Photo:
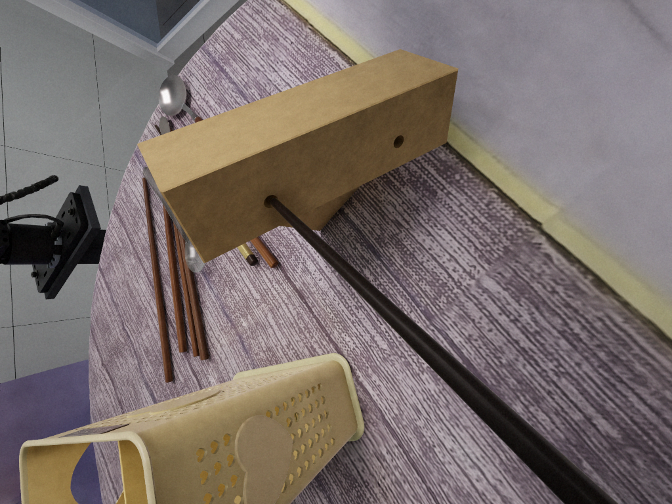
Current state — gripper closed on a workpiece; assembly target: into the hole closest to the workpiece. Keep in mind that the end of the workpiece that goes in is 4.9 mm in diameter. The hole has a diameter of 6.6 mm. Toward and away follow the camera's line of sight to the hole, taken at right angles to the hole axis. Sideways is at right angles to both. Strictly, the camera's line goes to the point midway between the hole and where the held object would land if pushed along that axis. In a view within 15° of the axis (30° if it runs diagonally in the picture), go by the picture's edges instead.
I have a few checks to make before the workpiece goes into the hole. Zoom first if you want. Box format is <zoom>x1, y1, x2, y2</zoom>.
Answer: <zoom>240, 150, 340, 250</zoom>
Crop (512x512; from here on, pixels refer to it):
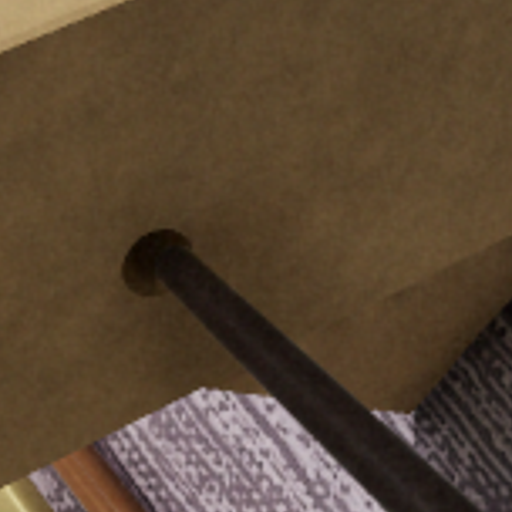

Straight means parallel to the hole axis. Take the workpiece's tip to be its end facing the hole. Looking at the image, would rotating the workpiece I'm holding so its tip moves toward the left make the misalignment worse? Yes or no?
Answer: Yes

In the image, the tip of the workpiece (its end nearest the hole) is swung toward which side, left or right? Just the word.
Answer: left
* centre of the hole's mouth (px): (158, 263)
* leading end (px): (169, 260)
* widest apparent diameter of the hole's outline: 77 px
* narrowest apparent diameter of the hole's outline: 61 px
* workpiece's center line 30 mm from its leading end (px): (366, 449)
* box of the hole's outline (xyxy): [122, 229, 193, 297]
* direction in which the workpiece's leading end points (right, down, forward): [-0.60, -0.55, 0.58]
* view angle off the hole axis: 40 deg
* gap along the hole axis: 1.3 mm
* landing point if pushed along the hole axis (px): (162, 253)
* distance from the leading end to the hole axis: 1.0 mm
